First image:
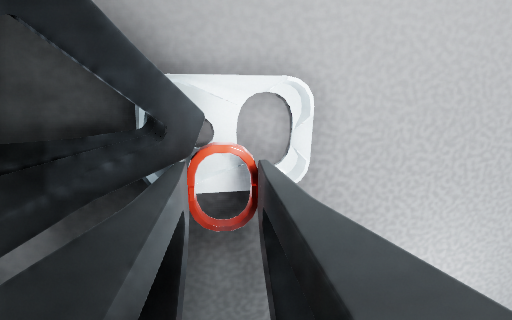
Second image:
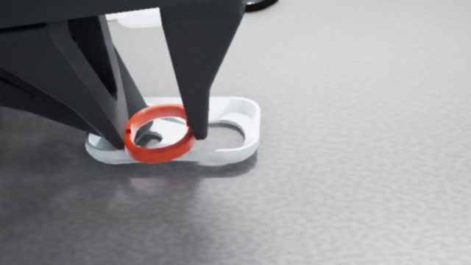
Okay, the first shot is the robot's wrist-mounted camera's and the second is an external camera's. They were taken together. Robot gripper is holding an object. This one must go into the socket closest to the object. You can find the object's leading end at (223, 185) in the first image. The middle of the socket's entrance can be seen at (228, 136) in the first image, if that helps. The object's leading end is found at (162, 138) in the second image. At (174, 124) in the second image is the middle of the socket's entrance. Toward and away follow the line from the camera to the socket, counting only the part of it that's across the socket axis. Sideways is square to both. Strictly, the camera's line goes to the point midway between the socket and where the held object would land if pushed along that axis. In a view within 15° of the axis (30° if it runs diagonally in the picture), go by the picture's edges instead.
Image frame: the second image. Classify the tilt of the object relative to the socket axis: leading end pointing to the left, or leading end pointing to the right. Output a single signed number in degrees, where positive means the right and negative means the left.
7
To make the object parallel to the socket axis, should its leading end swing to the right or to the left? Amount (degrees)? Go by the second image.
Left, 7°
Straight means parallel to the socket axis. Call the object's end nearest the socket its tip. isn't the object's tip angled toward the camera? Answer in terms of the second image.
no
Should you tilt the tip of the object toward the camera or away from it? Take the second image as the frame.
toward
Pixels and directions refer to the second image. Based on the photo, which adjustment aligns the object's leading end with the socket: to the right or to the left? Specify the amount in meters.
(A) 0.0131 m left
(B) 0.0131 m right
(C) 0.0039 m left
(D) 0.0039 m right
D
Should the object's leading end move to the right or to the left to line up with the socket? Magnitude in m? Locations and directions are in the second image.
Right, 0.0039 m
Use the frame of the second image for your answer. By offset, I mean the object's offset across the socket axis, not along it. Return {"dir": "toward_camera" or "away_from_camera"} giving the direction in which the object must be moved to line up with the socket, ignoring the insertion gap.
{"dir": "away_from_camera"}
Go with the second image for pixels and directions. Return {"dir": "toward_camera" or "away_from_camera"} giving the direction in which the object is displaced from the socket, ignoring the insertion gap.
{"dir": "toward_camera"}
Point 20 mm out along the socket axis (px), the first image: (240, 155)
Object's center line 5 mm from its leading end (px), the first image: (223, 192)
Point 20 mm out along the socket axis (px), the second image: (170, 65)
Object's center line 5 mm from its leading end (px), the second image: (159, 123)
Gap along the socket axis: 0.0031 m
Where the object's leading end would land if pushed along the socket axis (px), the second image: (162, 147)
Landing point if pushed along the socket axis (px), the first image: (221, 181)
